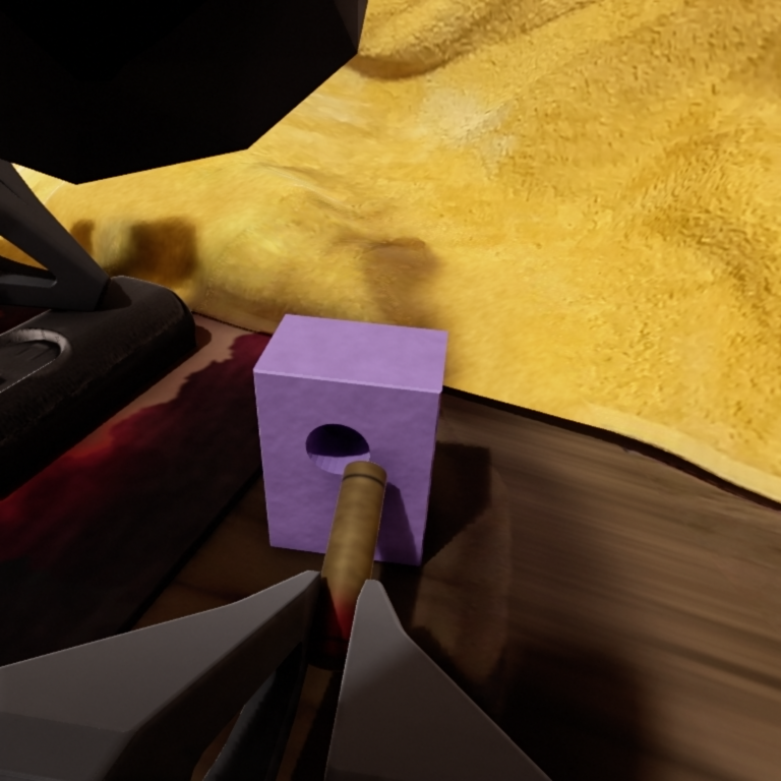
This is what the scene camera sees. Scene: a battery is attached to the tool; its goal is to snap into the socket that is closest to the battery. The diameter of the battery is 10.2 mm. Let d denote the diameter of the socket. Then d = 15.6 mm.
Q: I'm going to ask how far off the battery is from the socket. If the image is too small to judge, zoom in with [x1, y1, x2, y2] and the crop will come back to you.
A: [230, 320, 510, 600]
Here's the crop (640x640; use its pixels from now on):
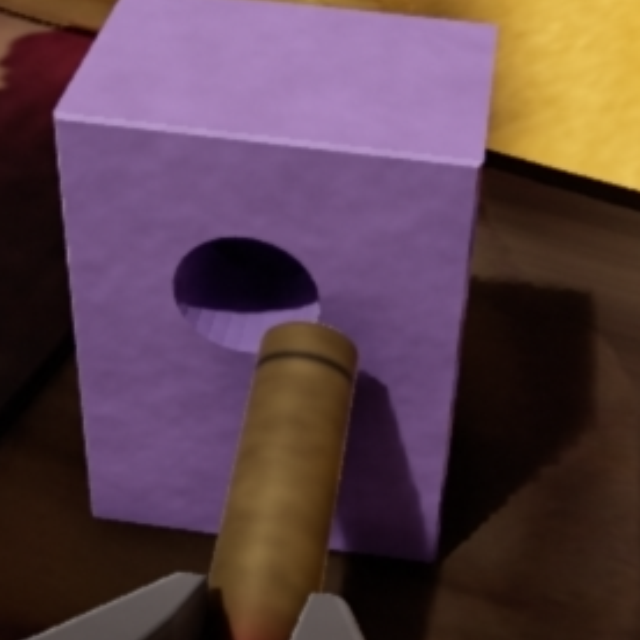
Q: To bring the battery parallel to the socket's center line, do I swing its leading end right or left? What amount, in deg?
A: right, 3 deg
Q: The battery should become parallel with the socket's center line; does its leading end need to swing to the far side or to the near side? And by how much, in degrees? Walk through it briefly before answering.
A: Leading end at [312, 336]
30 mm back along its center line: [258, 619]
If it were straight, that would be at [255, 571]
The difference has a component of 56.0 px to the far side
At about 7.24 px/mm, that's 56.0 / 7.24 = 7.7 mm
Its tail end leans asin(7.7 / 30) = 15° that way, so its leading end points to the near side
Answer: far side, 15 deg
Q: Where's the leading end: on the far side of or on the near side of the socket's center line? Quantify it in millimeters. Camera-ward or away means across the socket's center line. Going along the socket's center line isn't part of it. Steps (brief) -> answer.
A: Leading end at [312, 336], socket at [245, 296]
Gap along the axis ≈ 2.9 mm
Pushed straight in, it lands at [316, 318]
Its miss has a component of 2.4 px to the far side
Scale that way ≈ 7.17 px/mm
Offset = 2.4 / 7.17 = 0.3 mm
Answer: far side, 0.3 mm
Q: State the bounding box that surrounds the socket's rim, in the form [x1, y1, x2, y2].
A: [173, 236, 319, 352]
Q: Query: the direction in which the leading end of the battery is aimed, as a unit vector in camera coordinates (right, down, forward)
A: [0.13, -0.76, 0.64]
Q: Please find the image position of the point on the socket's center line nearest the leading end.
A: [240, 314]
